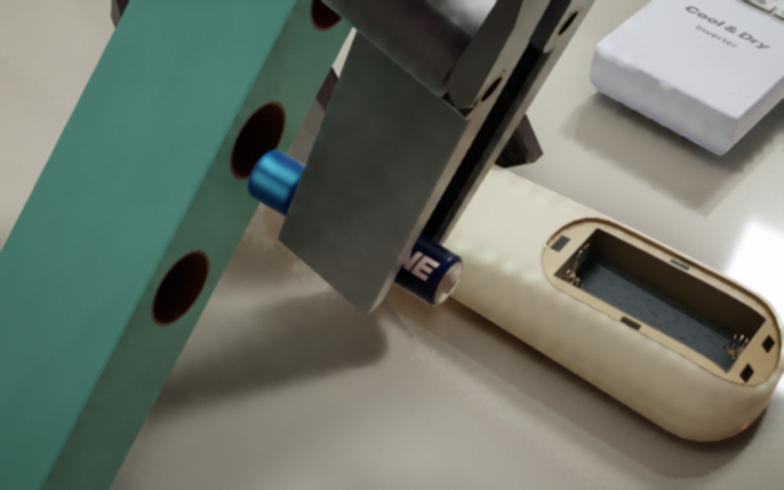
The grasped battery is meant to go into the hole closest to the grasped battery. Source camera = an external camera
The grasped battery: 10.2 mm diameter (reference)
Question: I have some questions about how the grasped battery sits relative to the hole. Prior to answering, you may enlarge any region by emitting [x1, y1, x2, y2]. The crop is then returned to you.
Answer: [140, 60, 330, 250]
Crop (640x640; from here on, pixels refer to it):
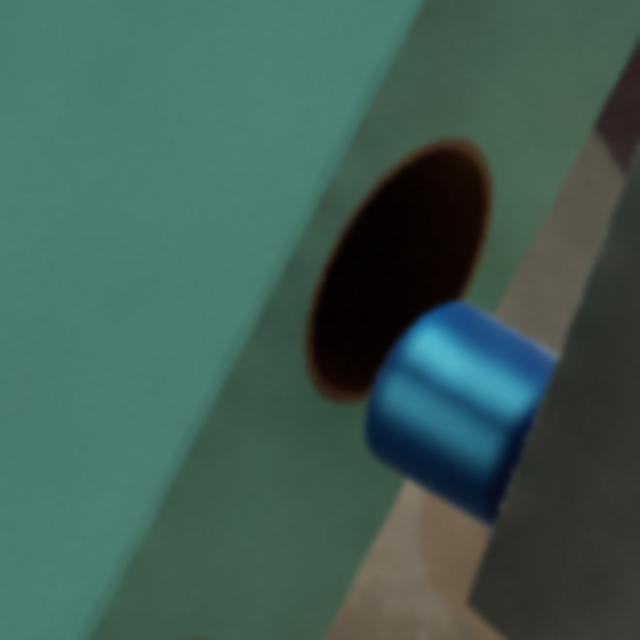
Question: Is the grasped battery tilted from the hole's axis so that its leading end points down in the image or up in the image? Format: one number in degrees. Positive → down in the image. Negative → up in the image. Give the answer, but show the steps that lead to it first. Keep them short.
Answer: Leading end at (415, 377)
10 mm back along its center line: (554, 460)
If it were straight, that would be at (555, 457)
The difference has a component of 3.0 px down in the image
At about 17.96 px/mm, that's 3.0 / 17.96 = 0.2 mm
Its rear end leans asin(0.2 / 10) = 1° that way, so its leading end points up in the image
Answer: -1
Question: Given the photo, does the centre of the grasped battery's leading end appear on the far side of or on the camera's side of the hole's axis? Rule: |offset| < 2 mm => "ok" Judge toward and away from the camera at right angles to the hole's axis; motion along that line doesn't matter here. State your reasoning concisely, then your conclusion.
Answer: Leading end at (415, 377), hole at (400, 272)
Gap along the axis ≈ 8.4 mm
Pushed straight in, it lands at (301, 312)
Its miss has a component of 66.2 px towards the camera
Scale that way ≈ 8.32 px/mm
Offset = 66.2 / 8.32 = 8.0 mm
Answer: Camera's side
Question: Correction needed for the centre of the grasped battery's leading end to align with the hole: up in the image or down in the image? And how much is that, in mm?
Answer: Up, 4.8 mm
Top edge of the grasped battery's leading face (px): (462, 298)
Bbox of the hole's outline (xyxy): [312, 148, 485, 393]
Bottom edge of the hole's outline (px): (333, 390)
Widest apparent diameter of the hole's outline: 272 px
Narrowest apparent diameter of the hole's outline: 129 px
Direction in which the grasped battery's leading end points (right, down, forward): [-0.80, -0.48, 0.36]
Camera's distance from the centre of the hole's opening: 28.2 cm
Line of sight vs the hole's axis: 62°
